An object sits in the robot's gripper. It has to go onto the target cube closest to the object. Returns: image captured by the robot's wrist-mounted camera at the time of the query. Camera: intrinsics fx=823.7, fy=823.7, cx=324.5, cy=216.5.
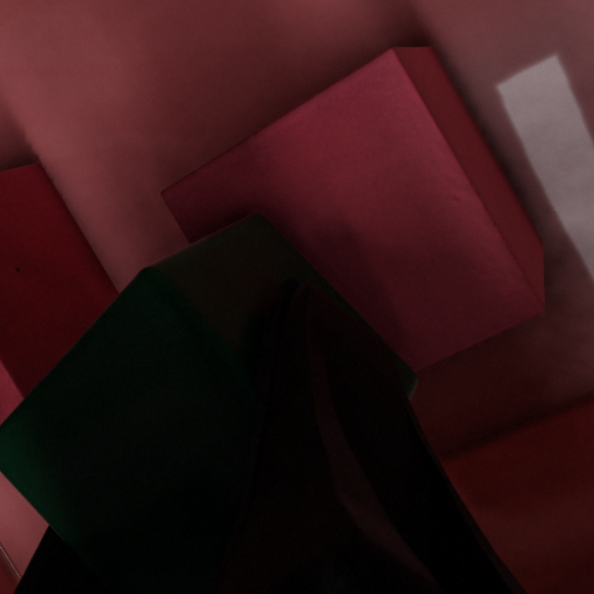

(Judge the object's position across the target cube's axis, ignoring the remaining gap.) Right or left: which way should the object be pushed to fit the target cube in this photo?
It should be pushed to the right.
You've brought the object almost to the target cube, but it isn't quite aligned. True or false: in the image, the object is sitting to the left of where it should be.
True
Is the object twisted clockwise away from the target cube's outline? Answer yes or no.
No
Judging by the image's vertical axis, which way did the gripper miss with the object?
Down
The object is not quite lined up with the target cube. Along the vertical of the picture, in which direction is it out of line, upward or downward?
Downward
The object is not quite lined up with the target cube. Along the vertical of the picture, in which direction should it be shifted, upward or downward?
Upward
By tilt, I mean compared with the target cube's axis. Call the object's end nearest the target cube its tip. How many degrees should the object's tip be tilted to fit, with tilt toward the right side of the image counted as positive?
-2°
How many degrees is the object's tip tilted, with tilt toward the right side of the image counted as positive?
2°
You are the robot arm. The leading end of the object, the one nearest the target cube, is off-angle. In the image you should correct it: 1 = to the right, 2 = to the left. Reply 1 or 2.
2
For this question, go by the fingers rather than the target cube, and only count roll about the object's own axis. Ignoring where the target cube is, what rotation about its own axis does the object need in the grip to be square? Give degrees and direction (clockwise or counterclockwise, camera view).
6° clockwise
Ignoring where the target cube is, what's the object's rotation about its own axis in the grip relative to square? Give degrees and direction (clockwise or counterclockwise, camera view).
6° counterclockwise
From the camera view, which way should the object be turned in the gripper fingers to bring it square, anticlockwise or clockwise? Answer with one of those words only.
clockwise
